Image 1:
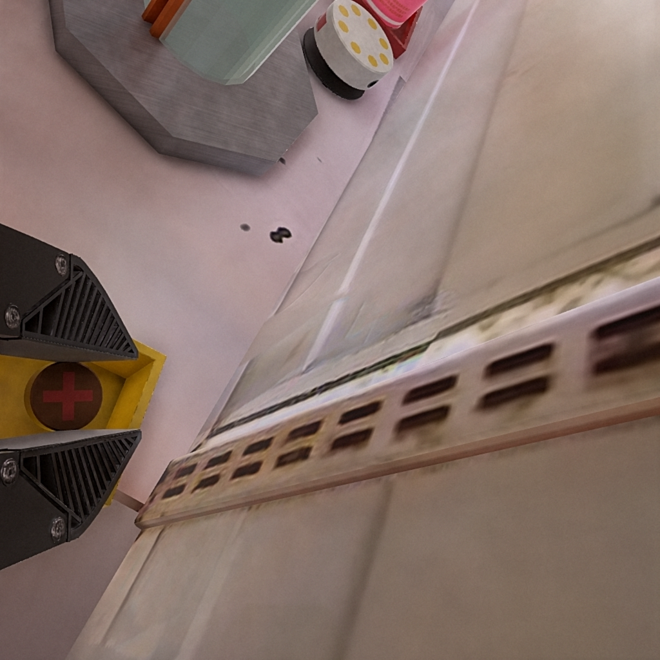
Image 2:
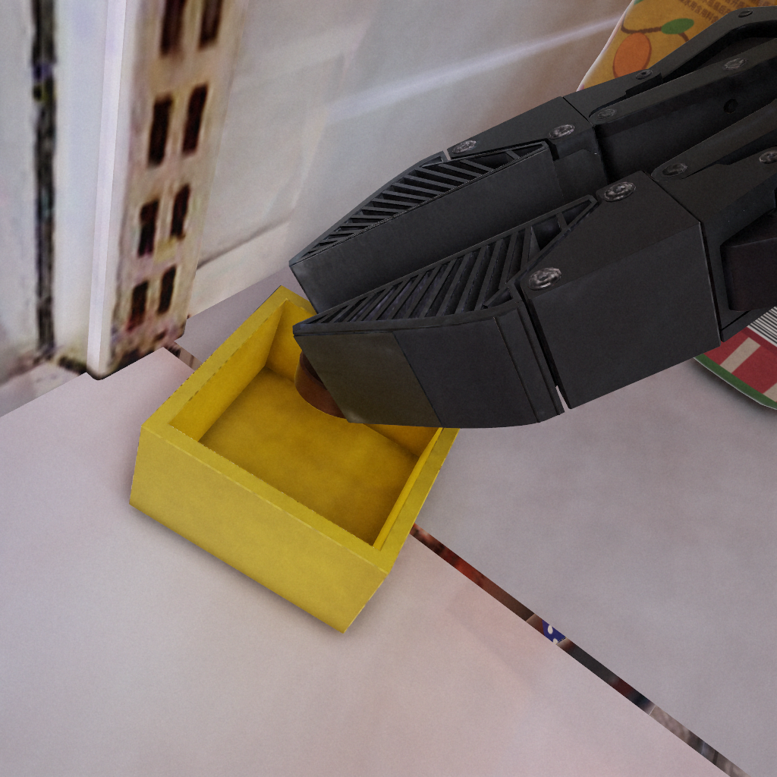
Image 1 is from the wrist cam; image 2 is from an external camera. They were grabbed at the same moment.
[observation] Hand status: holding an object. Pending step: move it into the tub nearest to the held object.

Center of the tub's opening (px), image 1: (62, 390)
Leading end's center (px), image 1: (60, 396)
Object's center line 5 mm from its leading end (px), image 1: (66, 396)
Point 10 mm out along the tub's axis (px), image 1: (72, 382)
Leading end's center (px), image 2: (341, 389)
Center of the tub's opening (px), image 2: (327, 410)
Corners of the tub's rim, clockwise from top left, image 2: (286, 298), (458, 399), (379, 550), (167, 423)
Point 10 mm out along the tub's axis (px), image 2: (340, 383)
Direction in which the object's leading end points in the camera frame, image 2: [-0.29, 0.78, 0.55]
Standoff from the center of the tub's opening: 0.0044 m
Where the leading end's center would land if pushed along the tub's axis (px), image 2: (336, 401)
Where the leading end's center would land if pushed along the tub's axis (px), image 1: (56, 399)
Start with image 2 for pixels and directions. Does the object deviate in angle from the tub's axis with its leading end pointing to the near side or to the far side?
Near side
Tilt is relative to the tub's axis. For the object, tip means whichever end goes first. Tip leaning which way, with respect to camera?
Toward the camera.
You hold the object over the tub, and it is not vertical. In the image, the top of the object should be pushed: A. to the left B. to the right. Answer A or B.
B
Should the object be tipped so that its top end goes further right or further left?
right
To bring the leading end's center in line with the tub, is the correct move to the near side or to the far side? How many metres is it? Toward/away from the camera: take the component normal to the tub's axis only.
0.0037 m to the near side
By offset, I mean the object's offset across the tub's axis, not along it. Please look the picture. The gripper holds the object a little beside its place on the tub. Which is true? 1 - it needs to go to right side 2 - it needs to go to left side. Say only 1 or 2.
2
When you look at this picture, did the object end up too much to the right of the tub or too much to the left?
right
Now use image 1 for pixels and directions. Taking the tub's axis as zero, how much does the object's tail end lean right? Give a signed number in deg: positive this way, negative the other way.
4.9
